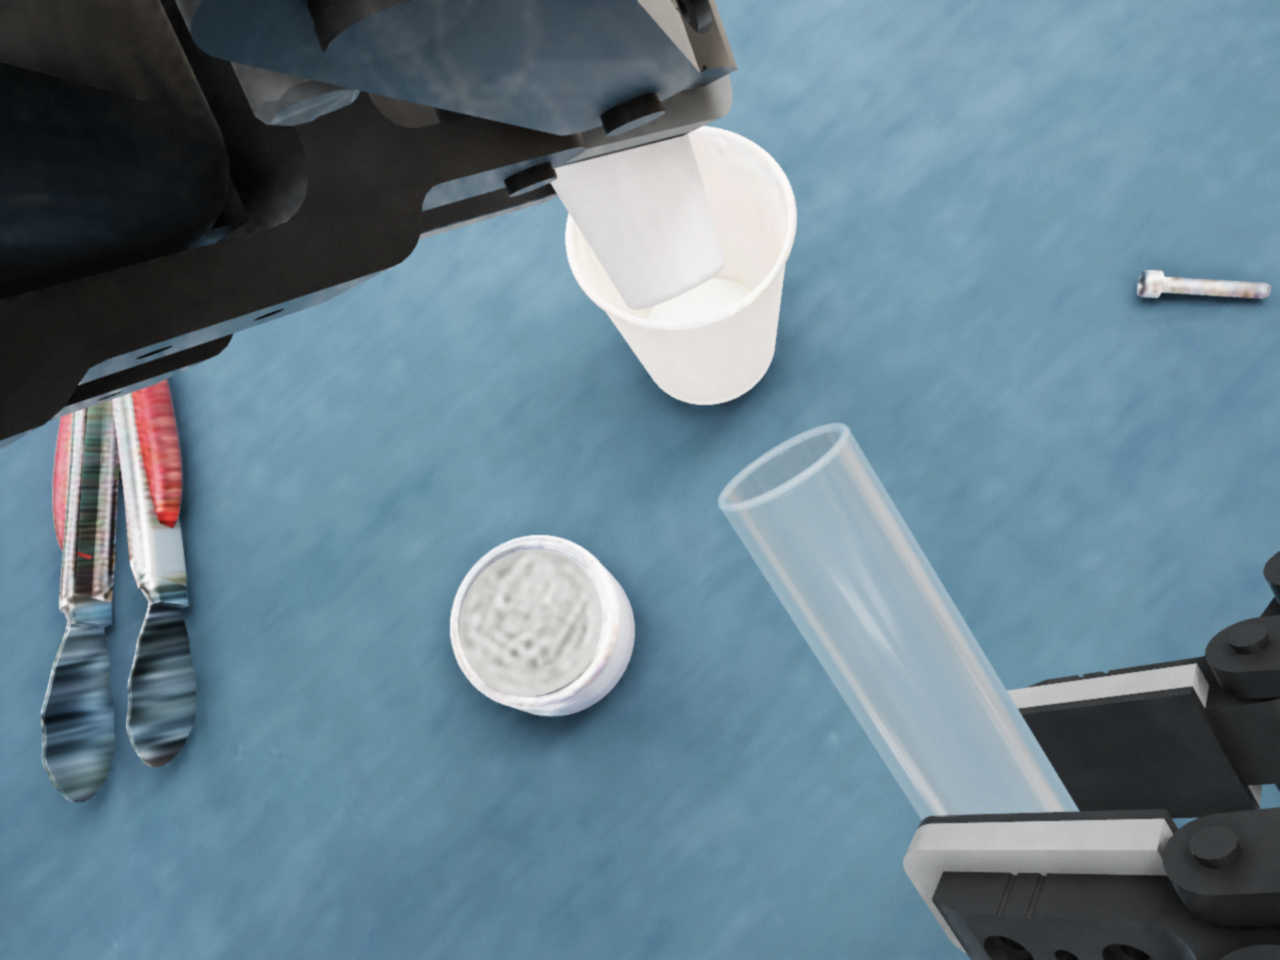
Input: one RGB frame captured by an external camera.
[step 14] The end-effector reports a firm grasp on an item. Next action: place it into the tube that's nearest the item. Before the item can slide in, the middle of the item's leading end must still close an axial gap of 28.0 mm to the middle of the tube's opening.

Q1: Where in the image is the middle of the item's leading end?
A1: (678, 287)

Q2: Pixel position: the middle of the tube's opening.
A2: (780, 463)

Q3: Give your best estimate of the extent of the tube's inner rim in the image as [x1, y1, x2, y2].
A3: [723, 425, 839, 501]

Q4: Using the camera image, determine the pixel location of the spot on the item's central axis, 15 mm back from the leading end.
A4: (632, 186)

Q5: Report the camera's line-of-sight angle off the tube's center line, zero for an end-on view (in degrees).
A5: 75.6 degrees

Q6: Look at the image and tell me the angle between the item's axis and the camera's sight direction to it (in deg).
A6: 81.5 degrees

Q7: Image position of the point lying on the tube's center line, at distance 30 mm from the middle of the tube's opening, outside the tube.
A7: (665, 279)

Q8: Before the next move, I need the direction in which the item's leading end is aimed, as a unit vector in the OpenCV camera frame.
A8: [0.42, 0.85, 0.30]

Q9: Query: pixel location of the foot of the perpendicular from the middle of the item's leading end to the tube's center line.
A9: (673, 292)

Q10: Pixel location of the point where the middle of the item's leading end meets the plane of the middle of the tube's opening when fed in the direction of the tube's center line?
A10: (780, 451)

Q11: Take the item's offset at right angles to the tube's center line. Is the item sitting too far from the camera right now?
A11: Yes

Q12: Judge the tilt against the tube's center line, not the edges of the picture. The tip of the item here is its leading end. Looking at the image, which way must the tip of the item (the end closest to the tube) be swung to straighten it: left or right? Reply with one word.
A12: right

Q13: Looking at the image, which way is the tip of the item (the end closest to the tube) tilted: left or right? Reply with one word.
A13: left

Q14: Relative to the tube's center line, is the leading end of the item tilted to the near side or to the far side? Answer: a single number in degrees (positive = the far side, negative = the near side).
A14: +5.9

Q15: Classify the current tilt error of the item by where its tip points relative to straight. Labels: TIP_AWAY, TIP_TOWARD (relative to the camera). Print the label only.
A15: TIP_AWAY

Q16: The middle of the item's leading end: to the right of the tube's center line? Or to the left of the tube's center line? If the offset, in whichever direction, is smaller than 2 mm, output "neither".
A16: neither

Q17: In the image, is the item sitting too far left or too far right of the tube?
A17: Right
